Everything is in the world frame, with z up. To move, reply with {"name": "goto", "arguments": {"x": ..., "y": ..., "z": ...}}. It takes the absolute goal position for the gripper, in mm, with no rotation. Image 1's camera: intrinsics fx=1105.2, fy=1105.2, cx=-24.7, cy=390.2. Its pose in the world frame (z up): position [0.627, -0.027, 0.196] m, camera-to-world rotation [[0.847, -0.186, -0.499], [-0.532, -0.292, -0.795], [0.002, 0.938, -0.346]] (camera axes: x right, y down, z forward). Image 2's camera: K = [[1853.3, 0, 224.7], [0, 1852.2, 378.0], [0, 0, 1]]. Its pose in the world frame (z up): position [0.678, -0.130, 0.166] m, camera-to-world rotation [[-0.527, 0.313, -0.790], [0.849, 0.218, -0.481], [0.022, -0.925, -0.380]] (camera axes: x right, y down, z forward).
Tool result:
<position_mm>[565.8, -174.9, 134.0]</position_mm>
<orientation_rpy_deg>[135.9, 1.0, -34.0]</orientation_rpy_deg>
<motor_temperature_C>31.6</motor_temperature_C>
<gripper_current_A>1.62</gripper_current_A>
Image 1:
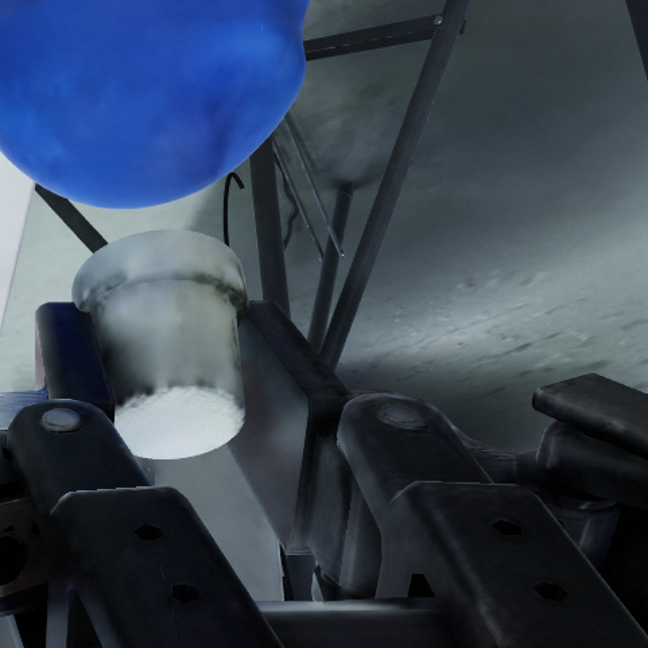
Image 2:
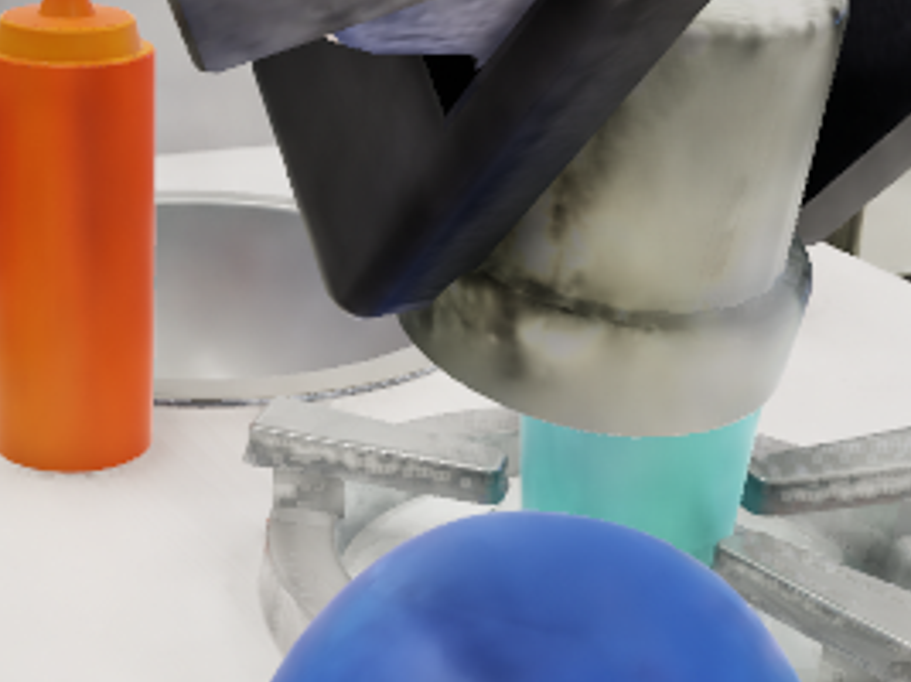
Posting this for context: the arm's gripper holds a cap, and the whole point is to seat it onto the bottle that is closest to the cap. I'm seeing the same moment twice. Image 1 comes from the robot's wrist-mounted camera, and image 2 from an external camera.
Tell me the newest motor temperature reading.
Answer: 31.6 C

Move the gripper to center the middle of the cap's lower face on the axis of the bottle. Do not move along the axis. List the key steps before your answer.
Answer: Now at [565.8, -174.9, 134.0]
Move by [-0.3, -1.6, 0.0]
x: 565.8 - 0.3 = 565.5
y: -174.9 - 1.6 = -176.5
z: 134.0 + 0.0 = 134.0
Final answer: {"name": "goto", "arguments": {"x": 565.5, "y": -176.5, "z": 134.0}}
